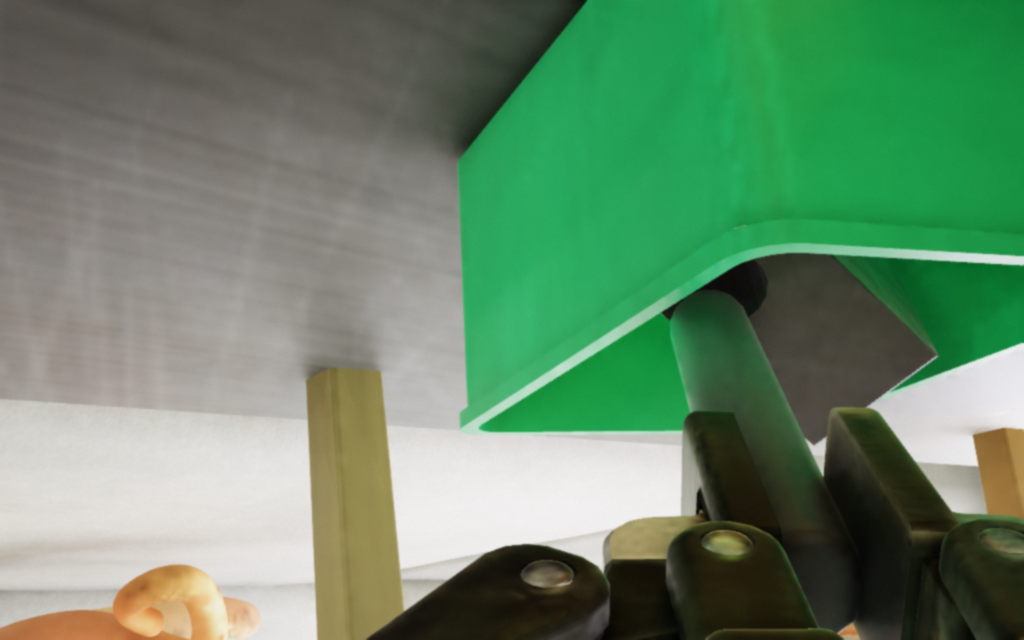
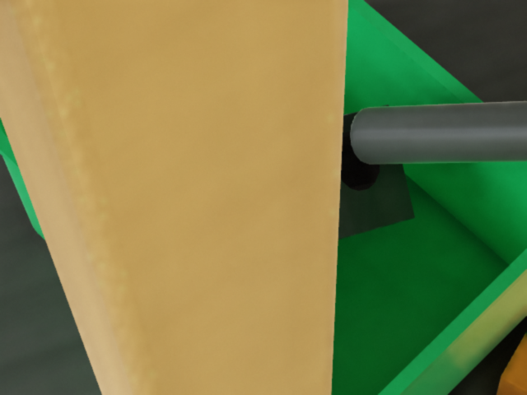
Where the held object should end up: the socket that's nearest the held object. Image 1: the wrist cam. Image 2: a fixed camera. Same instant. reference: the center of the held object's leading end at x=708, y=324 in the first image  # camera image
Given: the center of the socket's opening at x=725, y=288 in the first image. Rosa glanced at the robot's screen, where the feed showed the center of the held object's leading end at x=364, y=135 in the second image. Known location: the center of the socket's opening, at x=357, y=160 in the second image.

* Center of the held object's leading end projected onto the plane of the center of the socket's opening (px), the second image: x=350, y=138
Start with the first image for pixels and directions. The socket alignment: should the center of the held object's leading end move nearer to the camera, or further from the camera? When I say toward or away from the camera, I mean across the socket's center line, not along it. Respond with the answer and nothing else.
Nearer
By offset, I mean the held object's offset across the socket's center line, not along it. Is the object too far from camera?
Yes
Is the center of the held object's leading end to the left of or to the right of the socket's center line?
Left
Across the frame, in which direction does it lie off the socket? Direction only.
left
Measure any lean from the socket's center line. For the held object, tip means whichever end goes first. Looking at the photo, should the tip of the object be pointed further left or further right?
It should be pointed further right.
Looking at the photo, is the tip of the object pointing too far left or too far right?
It's pointing too far left.
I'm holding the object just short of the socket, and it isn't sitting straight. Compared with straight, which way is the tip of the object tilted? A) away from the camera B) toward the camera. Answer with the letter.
A
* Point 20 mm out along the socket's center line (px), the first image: x=738, y=340
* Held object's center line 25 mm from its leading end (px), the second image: x=438, y=133
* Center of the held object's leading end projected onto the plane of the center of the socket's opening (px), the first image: x=704, y=309
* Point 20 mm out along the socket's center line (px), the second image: x=405, y=150
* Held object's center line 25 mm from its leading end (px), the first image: x=723, y=366
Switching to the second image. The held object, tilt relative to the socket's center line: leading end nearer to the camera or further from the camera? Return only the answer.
Nearer
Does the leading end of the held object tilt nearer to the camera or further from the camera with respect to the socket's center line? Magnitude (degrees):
Nearer, 10°
